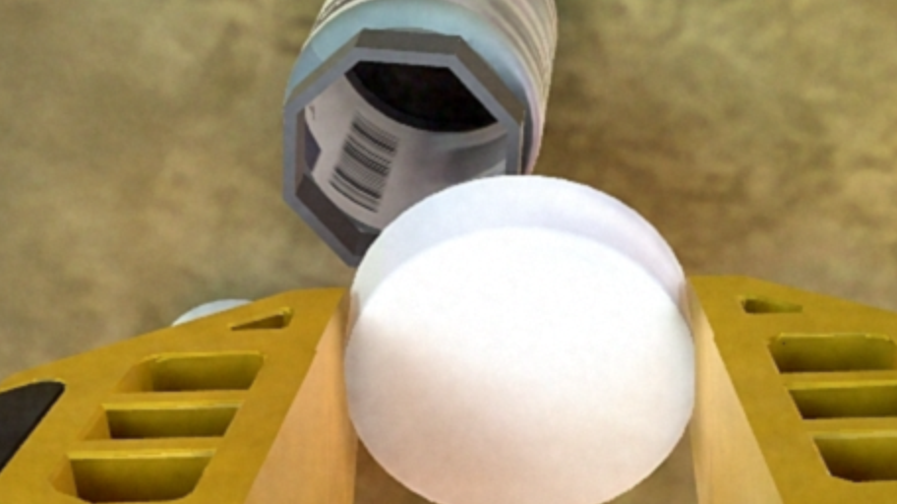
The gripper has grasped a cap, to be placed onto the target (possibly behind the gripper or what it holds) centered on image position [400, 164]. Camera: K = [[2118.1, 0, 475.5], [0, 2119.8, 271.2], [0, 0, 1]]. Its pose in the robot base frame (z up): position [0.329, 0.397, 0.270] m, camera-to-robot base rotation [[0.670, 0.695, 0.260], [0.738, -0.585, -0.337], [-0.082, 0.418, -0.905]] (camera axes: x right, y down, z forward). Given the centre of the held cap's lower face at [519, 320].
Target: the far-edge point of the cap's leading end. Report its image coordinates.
[483, 452]
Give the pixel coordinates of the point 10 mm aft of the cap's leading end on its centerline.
[520, 381]
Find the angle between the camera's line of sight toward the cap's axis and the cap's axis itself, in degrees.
35
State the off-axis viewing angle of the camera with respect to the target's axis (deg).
23
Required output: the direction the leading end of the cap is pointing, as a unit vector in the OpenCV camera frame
[0.01, -0.55, 0.84]
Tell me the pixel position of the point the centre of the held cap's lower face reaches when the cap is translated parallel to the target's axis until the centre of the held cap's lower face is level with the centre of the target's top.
[536, 199]
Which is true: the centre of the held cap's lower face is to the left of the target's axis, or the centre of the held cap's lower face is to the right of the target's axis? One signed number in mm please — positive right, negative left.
15.4
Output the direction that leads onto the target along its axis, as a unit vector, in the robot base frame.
[0.00, 0.00, -1.00]
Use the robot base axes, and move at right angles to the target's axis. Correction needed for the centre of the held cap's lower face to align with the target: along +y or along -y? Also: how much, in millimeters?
8.6 mm -y
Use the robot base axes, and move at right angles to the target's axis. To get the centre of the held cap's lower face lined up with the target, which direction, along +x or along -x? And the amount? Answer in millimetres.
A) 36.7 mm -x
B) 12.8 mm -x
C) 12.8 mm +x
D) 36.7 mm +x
B
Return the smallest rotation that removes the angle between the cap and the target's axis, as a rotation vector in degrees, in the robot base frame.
[-3, -9, 0]
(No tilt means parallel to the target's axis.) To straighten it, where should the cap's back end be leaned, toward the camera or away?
It should be leaned toward the camera.
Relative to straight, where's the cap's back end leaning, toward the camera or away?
It's leaning away from the camera.
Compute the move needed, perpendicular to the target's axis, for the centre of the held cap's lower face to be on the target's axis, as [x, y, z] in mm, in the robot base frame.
[-12.8, -8.6, 0.0]
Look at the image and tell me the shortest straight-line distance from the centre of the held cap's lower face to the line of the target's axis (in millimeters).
15.4
